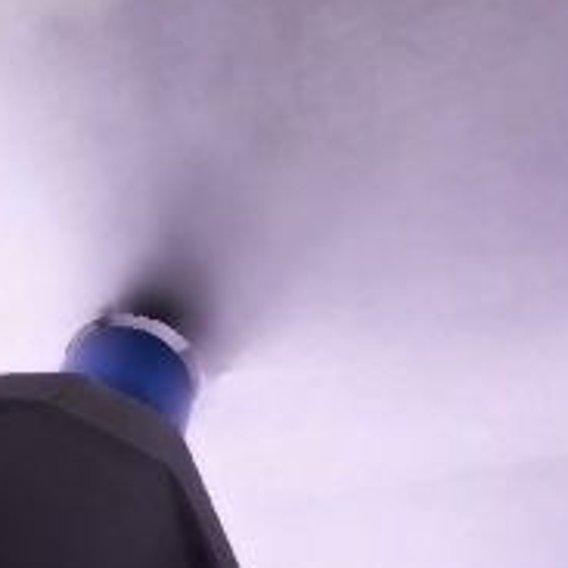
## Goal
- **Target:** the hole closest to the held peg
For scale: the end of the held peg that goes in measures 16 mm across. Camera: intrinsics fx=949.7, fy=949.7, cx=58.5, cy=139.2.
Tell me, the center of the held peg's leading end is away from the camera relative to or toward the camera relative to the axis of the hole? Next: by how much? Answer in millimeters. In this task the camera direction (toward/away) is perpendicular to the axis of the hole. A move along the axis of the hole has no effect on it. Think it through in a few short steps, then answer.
Leading end at (125, 388), hole at (131, 371)
Gap along the axis ≈ 5.3 mm
Pushed straight in, it lands at (132, 359)
Its miss has a component of 12.2 px toward the camera
Scale that way ≈ 6.23 px/mm
Offset = 12.2 / 6.23 = 2.0 mm
Answer: 2.0 mm toward
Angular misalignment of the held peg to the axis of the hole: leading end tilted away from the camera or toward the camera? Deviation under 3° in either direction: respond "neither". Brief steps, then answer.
Leading end at (125, 388)
10 mm back along its center line: (110, 428)
If it were straight, that would be at (110, 450)
The difference has a component of 18.2 px toward the camera
At about 6.73 px/mm, that's 18.2 / 6.73 = 2.7 mm
Its tail end leans asin(2.7 / 10) = 16° that way, so its leading end points away from the camera
Answer: Away
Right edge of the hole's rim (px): (199, 390)
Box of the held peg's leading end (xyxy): [59, 324, 194, 451]
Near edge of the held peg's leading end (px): (141, 327)
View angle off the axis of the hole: 41°
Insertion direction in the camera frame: [0.22, -0.45, 0.87]
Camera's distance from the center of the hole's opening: 12.2 cm
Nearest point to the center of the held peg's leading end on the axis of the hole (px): (124, 401)
